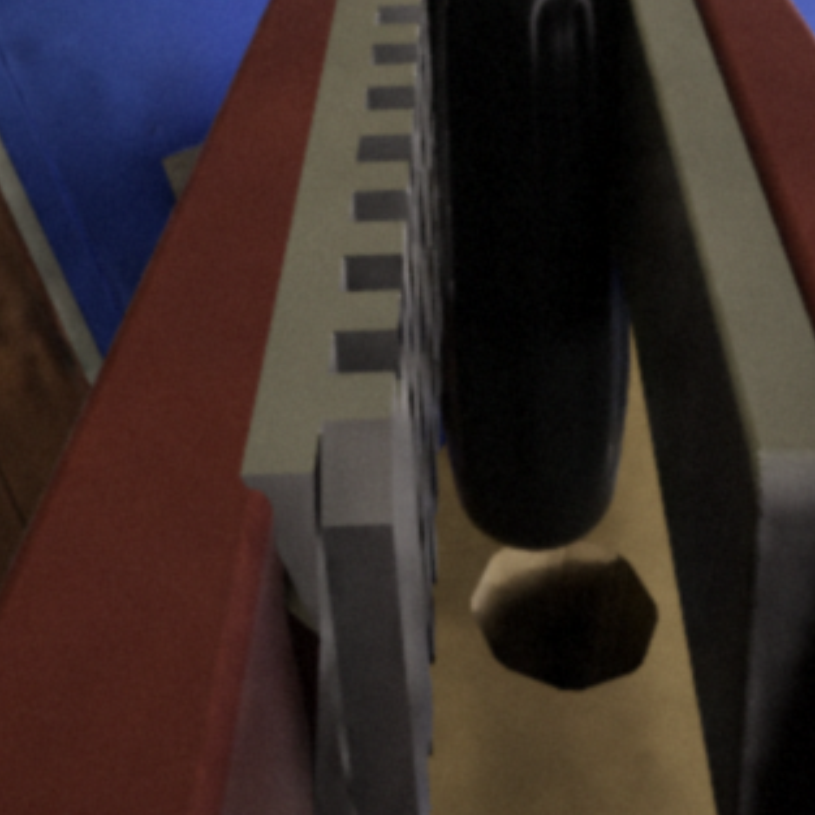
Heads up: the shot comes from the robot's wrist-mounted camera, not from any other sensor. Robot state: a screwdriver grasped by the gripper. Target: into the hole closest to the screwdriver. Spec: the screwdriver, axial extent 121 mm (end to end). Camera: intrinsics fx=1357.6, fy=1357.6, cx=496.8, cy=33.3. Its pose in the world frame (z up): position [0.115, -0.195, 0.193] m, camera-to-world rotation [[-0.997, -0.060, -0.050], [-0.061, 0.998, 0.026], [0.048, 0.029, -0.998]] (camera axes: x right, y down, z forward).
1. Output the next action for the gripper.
Tilt the screwdriver's rear end 7 degrees right and 3 degrees closer to the camera, pivoting on its leading end. Move the screwdriver 2.7 mm right and 3.0 mm farther from the camera. Then push it straight in.

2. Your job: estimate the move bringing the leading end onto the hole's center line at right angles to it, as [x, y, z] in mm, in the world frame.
[-3.1, -1.1, -2.3]

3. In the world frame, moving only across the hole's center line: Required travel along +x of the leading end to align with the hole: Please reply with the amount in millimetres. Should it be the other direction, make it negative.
-3.1

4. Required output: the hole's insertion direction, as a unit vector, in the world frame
[0.00, 0.90, -0.43]

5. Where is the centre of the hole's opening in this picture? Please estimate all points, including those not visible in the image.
(564, 608)

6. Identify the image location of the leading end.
(536, 510)

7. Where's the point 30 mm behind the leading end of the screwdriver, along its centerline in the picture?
(524, 79)

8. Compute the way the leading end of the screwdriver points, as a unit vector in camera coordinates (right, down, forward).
[0.03, 0.92, 0.39]

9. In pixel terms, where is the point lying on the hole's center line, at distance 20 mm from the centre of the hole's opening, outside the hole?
(596, 383)

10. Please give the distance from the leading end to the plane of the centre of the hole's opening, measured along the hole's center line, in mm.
11.7 mm

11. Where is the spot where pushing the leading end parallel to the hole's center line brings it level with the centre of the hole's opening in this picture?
(520, 638)

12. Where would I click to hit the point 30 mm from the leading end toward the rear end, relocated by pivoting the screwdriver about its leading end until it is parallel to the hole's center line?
(586, 98)

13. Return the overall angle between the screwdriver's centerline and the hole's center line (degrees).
7 degrees
